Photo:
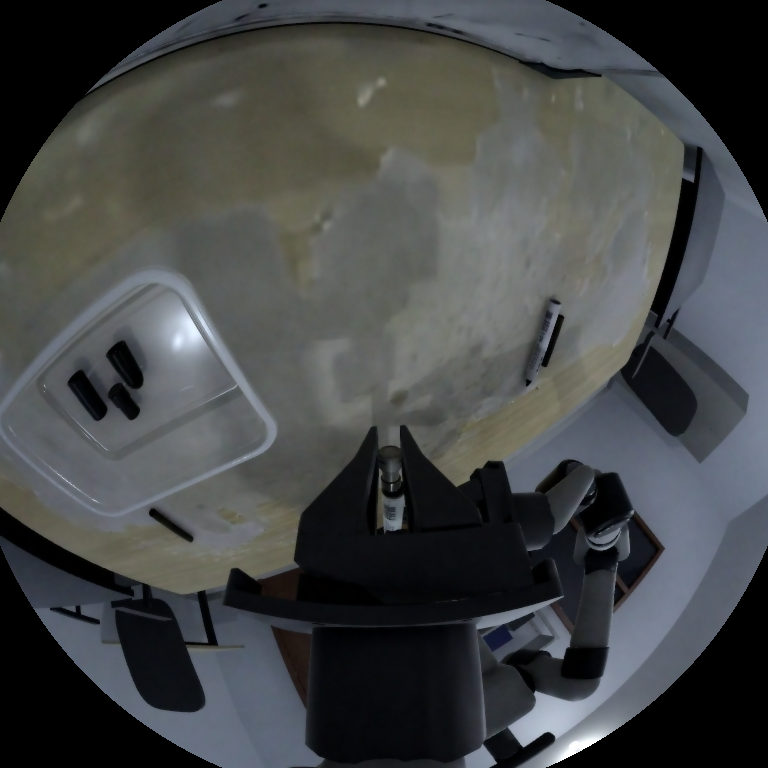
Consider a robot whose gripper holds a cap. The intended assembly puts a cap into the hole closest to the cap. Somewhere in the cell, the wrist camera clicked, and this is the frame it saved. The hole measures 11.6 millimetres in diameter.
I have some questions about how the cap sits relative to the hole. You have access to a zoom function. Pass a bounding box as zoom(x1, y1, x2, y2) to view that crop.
zoom(360, 430, 460, 530)
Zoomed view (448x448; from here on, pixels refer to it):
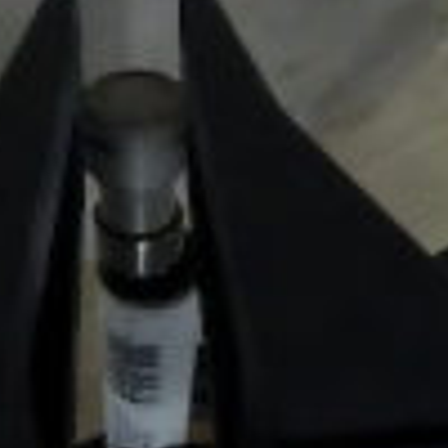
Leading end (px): (138, 247)
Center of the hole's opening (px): (150, 260)
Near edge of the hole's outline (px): (150, 301)
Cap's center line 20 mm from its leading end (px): (135, 125)
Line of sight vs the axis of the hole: 27°
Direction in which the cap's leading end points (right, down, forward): [0.03, 0.93, 0.36]
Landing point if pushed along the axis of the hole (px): (138, 263)
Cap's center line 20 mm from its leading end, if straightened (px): (139, 170)
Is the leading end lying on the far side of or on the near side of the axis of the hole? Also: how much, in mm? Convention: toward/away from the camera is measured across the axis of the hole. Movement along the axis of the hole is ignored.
Near side, 0.4 mm
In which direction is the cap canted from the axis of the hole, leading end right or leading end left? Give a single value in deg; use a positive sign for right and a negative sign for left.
+2
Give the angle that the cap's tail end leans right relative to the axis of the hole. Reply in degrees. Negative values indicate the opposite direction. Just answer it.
-2
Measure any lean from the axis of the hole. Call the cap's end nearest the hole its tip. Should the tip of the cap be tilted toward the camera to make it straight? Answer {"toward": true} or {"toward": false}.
{"toward": false}
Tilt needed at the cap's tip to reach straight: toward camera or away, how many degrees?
Away, 21°
